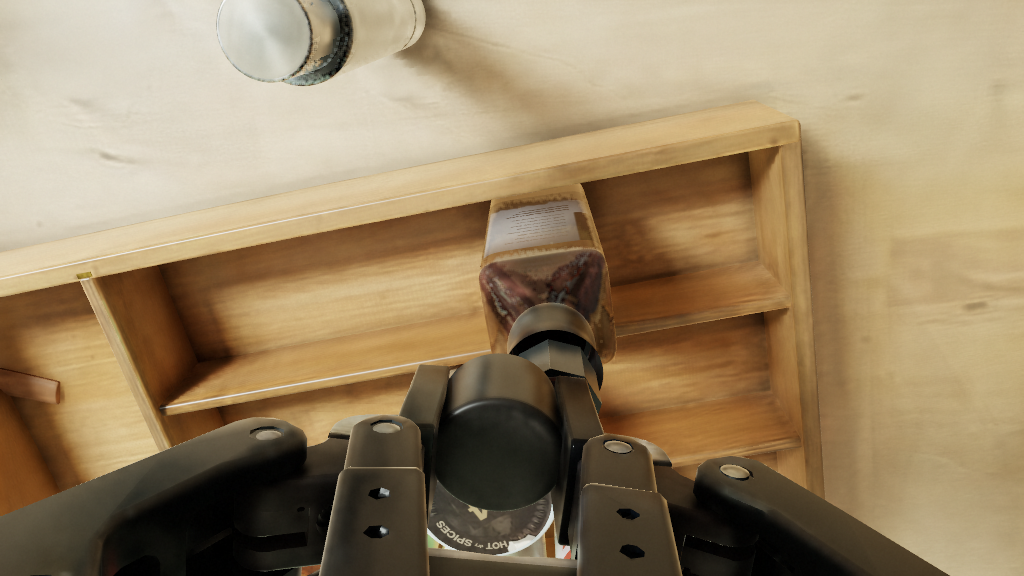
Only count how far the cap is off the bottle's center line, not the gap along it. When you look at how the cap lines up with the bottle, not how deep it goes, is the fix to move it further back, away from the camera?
Yes

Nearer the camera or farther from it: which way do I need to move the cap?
Farther from it.

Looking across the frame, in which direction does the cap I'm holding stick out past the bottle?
To the left.

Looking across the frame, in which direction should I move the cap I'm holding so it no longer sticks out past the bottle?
To the right.

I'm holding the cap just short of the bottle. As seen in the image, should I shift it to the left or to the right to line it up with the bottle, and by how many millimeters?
To the right, 12.9 mm
